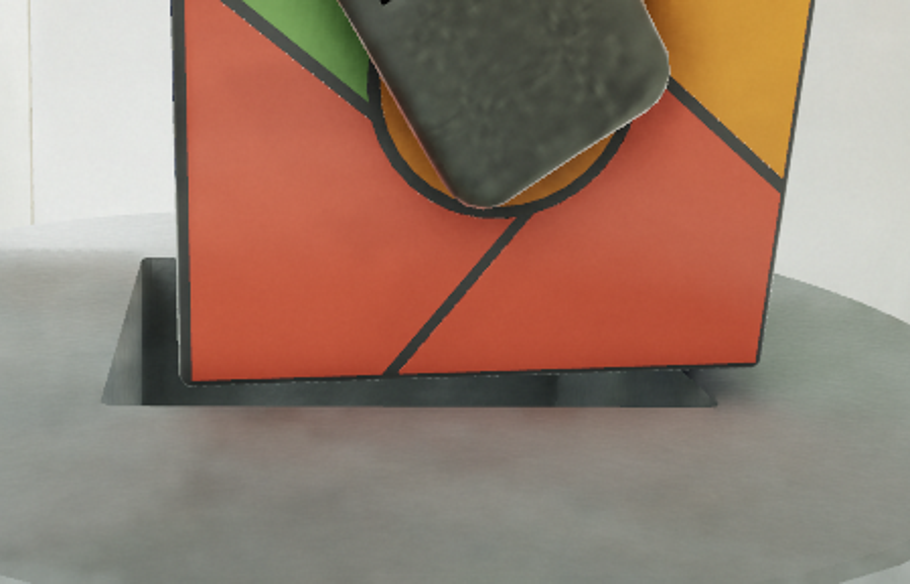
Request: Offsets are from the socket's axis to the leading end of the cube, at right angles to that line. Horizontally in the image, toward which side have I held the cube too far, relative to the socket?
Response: The right.
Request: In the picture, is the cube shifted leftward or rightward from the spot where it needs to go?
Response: It's shifted rightward.
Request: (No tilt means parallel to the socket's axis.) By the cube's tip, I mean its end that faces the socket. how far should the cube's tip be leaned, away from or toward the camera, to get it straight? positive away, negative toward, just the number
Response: -6°
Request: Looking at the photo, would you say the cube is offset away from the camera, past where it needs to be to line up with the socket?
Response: Yes
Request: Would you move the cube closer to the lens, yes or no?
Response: Yes
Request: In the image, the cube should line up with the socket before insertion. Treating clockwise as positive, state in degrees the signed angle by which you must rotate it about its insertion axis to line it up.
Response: +2°
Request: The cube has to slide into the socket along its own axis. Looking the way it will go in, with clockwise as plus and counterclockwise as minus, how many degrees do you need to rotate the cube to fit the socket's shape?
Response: +2°
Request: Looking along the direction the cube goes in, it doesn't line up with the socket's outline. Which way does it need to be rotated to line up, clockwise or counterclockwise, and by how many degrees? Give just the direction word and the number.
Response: clockwise 2
